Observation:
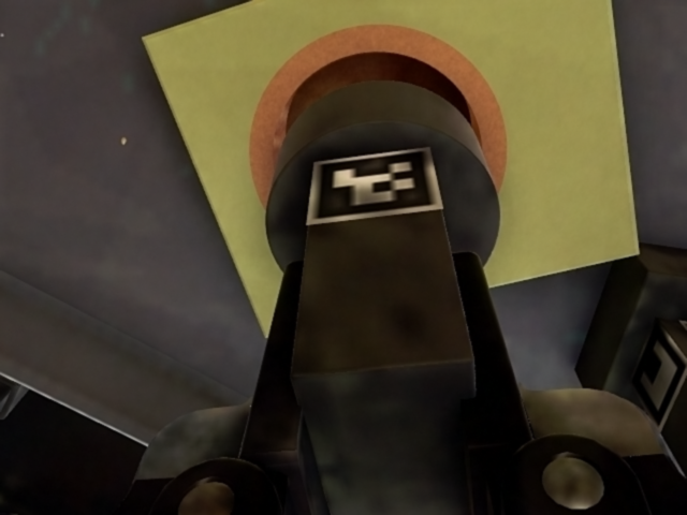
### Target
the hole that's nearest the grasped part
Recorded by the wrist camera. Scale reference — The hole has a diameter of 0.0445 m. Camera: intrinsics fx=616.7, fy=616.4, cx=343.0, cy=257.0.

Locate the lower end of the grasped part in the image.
(379, 180)
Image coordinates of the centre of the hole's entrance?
(376, 161)
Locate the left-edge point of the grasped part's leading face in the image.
(276, 177)
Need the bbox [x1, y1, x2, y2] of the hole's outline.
[273, 52, 482, 255]
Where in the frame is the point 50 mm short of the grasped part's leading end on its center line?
(389, 355)
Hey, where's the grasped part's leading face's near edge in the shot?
(386, 79)
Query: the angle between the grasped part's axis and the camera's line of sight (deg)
29 deg
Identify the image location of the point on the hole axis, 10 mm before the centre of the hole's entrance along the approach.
(375, 175)
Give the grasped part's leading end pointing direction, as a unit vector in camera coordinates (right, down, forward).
[0.02, -0.59, 0.81]
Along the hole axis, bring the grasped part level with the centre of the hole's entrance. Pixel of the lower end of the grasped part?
(379, 169)
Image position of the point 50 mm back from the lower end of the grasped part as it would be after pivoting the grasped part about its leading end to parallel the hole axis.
(373, 302)
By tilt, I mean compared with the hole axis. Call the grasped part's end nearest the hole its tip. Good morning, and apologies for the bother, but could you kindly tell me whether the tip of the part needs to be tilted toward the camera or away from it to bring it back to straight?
Away
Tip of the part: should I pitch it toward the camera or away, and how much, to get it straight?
Away, 10°
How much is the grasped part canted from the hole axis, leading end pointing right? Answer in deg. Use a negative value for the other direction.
-3
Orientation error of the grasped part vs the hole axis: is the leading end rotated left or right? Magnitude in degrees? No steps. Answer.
Left, 3 deg
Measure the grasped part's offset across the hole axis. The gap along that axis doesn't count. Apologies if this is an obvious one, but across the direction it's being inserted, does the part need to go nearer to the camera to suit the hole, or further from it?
nearer
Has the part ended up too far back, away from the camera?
Yes
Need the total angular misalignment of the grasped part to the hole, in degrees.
11 deg
